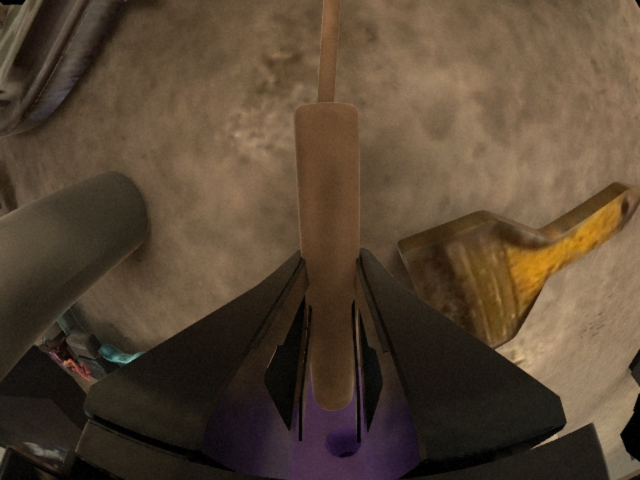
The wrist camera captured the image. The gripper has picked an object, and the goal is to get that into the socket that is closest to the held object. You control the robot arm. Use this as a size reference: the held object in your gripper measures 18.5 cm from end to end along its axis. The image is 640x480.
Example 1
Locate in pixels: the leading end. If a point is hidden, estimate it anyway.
(332, 397)

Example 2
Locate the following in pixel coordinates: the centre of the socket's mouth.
(343, 441)

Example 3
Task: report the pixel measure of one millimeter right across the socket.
1.9

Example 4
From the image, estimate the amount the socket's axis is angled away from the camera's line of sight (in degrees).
25 deg

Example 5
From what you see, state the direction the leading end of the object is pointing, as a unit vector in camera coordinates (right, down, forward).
[0.03, 0.93, 0.38]

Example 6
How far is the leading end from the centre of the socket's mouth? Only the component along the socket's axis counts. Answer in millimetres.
31 mm

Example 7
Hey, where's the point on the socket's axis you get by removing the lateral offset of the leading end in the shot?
(336, 415)

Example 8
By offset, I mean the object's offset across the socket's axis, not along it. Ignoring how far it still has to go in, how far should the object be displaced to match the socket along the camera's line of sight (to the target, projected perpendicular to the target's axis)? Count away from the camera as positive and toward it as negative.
-11 mm

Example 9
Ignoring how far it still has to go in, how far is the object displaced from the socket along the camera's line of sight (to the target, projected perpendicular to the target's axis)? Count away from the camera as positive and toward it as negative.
+11 mm

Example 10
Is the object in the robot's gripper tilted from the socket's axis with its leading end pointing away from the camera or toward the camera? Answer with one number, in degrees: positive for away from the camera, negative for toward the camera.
-1

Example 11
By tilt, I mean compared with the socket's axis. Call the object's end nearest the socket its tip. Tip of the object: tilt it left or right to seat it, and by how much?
Right by 8°

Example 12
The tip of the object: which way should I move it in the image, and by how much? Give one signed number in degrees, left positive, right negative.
-8°

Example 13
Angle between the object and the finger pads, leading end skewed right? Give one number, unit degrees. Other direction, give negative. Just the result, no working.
-1
